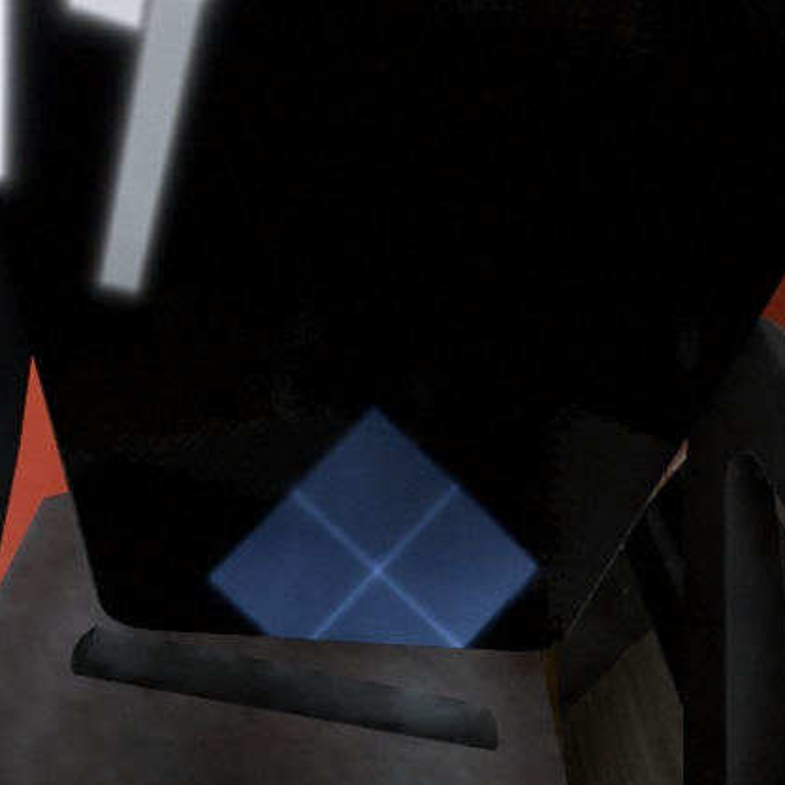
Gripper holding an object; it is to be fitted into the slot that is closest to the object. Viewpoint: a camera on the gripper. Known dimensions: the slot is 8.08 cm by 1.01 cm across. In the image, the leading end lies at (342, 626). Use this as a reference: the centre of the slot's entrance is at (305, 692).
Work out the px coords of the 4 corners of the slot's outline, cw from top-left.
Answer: (83, 623), (493, 706), (500, 752), (65, 673)

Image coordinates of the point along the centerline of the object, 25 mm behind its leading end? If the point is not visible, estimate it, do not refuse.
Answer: (356, 544)

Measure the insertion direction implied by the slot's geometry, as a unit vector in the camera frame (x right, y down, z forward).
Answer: [-0.43, 0.74, 0.52]

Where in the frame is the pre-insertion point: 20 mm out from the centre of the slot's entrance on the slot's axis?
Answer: (344, 626)

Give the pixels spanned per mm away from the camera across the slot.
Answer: 4.6

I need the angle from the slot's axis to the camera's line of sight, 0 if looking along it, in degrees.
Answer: 37.5

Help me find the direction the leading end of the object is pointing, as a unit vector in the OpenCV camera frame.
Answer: [-0.19, 0.68, 0.71]

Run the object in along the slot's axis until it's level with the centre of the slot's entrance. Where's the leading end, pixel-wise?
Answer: (308, 683)

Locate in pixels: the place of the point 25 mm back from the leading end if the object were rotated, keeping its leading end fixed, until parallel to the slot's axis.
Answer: (398, 530)

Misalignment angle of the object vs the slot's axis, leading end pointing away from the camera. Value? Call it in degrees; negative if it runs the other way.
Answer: 15.0

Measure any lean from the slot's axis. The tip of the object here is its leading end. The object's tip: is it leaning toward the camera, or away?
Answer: away

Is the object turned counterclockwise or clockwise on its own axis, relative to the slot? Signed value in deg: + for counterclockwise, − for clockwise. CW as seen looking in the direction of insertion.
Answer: 0.2

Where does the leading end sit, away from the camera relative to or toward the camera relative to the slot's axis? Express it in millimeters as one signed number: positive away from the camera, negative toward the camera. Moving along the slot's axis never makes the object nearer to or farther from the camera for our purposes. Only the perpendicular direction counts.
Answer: 2

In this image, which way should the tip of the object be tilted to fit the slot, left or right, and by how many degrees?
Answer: Left, 10.2 degrees

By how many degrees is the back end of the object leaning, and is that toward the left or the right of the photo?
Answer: 10.2°, toward the left.
